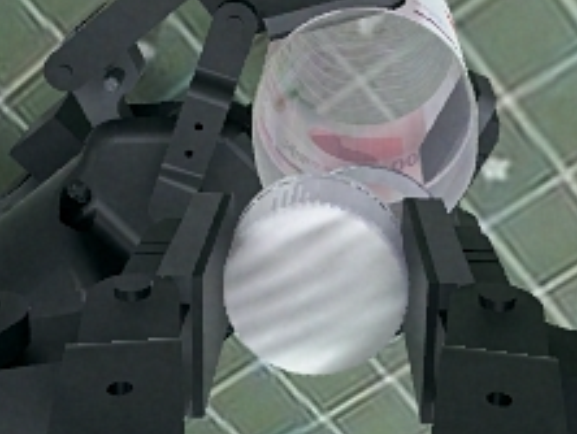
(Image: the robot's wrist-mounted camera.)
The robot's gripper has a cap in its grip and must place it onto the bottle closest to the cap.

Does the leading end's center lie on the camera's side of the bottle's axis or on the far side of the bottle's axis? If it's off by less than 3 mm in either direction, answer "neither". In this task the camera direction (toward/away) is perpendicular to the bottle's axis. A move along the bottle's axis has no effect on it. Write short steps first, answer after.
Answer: Leading end at (317, 253), bottle at (365, 236)
Gap along the axis ≈ 22.6 mm
Pushed straight on, it lands at (322, 189)
Its miss has a component of 45.5 px towards the camera
Scale that way ≈ 4.09 px/mm
Offset = 45.5 / 4.09 = 11.1 mm
Answer: camera's side
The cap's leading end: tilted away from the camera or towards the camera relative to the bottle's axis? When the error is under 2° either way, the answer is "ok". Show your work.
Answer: If it were straight, the cap would be seen about 35° from end-on
It's seen about 23° from end-on
Its back end leans 35 - 23 = 12° towards the camera, so its leading end points away from the camera
Answer: away
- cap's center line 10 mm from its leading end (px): (316, 277)
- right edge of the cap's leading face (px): (403, 255)
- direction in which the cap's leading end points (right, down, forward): [0.03, -0.20, 0.98]
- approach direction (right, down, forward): [0.05, -0.40, 0.92]
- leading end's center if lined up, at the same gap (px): (366, 304)
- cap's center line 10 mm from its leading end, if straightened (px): (315, 287)
